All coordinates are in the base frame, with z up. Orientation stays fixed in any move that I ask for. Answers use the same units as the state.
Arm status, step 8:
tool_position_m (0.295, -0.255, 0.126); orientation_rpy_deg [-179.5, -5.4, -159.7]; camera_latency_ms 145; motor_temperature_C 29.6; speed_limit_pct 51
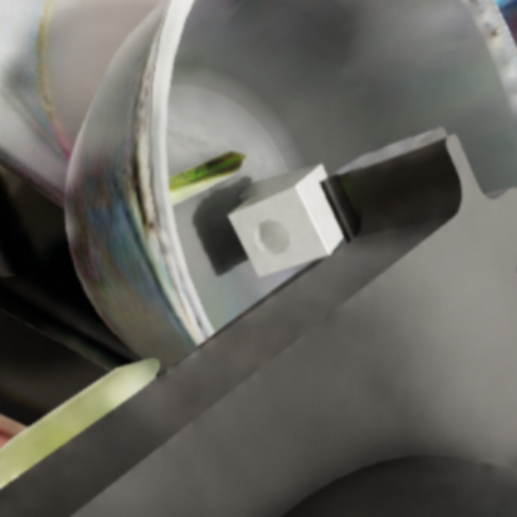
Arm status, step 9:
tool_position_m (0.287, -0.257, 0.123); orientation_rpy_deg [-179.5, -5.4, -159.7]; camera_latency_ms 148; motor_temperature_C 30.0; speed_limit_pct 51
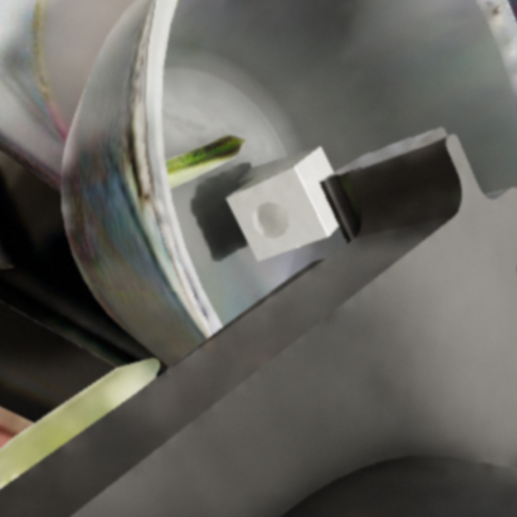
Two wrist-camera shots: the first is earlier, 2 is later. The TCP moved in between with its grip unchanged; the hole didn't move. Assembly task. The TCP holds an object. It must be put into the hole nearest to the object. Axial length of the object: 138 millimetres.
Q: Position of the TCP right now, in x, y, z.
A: (0.287, -0.257, 0.123)
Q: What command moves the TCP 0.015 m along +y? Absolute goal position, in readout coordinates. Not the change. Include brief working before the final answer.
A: Now at (0.287, -0.257, 0.123)
Move by (0.000, 0.015, 0.000)
x: 0.287 + 0.000 = 0.287
y: -0.257 + 0.015 = -0.242
z: 0.123 + 0.000 = 0.123
Answer: (0.287, -0.242, 0.123)
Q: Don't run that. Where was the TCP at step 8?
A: (0.295, -0.255, 0.126)
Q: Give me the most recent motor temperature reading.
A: 30.0 C
